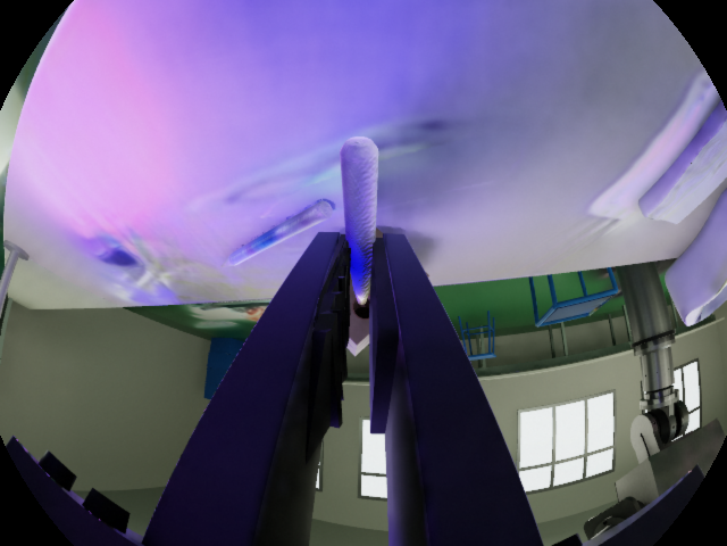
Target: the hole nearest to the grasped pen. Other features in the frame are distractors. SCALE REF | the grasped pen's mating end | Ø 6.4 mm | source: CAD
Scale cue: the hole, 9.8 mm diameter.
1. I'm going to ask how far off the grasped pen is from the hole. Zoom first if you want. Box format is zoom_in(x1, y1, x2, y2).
zoom_in(320, 240, 440, 360)
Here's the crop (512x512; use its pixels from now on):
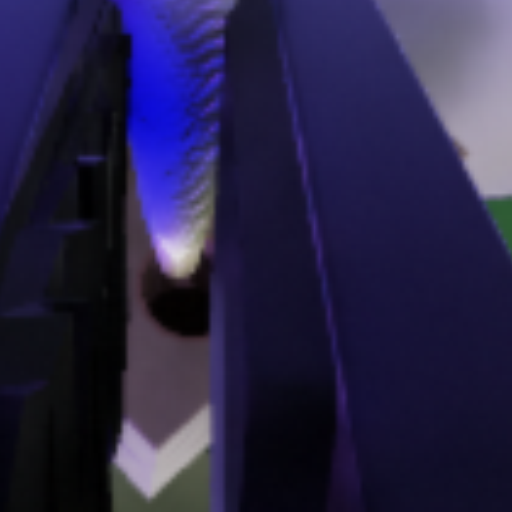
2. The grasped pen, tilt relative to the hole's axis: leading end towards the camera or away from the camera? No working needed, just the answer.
Towards
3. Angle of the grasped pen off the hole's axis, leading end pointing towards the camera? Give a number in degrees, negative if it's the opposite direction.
11
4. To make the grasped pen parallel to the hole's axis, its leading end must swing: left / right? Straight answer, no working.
Left
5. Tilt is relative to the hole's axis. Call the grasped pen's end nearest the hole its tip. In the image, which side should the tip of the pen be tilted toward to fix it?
Left
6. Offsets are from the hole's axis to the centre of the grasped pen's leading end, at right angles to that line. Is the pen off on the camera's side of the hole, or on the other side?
the camera's side
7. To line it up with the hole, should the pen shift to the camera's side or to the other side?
the other side
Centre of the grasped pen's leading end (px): (179, 265)
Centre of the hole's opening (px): (193, 286)
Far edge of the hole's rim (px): (201, 238)
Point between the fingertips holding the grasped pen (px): (171, 164)
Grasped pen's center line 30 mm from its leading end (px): (175, 37)
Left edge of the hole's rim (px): (141, 278)
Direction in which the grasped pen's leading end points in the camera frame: [0.00, 0.59, 0.80]
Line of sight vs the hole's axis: 18 degrees
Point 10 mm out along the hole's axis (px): (199, 252)
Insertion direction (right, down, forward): [-0.05, 0.41, 0.91]
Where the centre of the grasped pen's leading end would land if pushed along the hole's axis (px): (175, 294)
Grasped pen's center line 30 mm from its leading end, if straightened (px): (199, 116)
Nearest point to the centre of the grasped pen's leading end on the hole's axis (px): (199, 256)
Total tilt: 12 degrees
